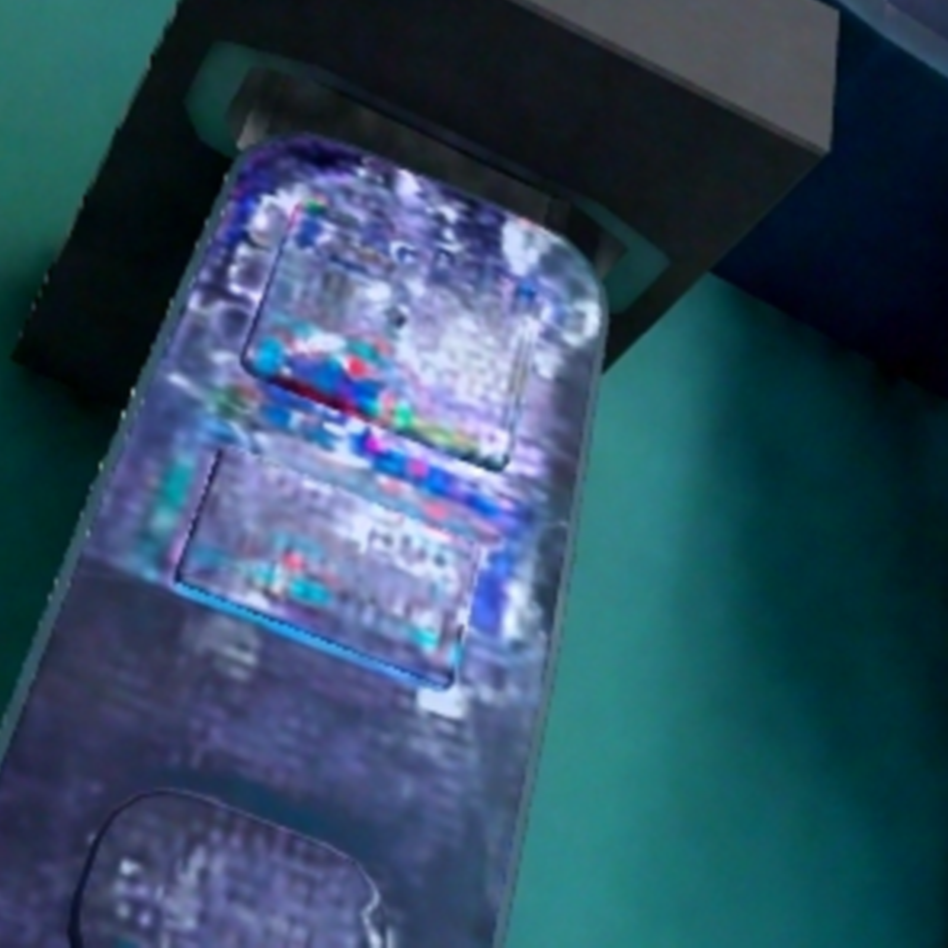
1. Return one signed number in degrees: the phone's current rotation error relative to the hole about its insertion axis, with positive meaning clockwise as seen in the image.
-6

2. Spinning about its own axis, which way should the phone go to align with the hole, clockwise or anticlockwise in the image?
It should go clockwise.

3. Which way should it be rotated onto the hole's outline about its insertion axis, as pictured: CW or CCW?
CW

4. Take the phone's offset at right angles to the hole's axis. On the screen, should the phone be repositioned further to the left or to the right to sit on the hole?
It should be repositioned further to the left.

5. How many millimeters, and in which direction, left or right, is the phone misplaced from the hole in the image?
0.9 mm, right

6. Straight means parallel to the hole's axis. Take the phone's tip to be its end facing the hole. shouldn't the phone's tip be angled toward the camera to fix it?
yes

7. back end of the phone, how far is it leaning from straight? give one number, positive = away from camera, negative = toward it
-2°
